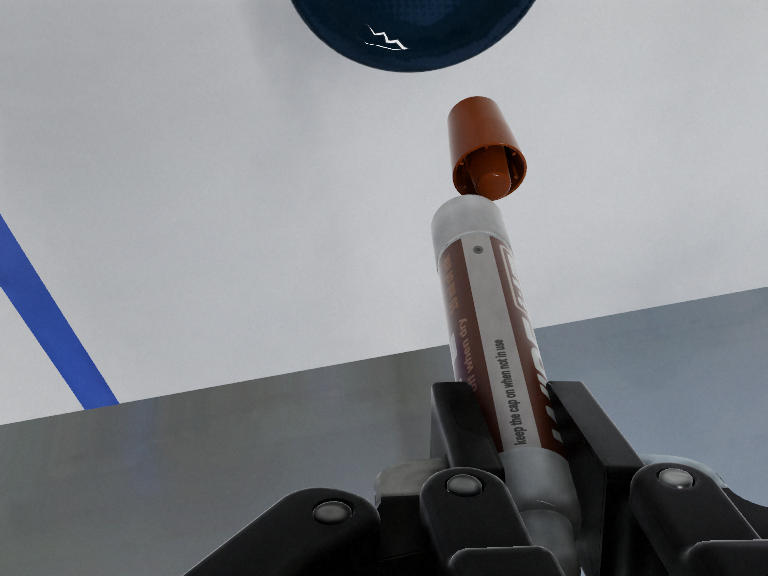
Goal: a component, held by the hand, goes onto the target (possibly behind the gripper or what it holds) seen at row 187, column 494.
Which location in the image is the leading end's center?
(467, 225)

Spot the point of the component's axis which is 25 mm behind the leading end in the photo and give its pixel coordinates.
(480, 286)

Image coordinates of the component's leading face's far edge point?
(475, 254)

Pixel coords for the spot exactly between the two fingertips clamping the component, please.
(504, 432)

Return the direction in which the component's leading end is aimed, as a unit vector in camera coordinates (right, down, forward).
[-0.04, -0.60, 0.80]

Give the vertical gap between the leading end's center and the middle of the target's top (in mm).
5.9

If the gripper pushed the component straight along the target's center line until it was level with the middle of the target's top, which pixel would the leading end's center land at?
(463, 209)

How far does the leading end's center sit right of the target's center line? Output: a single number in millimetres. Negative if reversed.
-8.6

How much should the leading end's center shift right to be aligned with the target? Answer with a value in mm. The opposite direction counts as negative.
8.6

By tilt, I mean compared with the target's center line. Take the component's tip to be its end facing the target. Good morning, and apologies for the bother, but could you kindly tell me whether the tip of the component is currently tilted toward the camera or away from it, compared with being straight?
Away

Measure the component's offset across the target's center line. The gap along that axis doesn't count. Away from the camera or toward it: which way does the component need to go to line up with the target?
toward

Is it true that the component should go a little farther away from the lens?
No

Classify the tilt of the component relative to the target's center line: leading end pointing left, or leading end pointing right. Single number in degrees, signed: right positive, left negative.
1
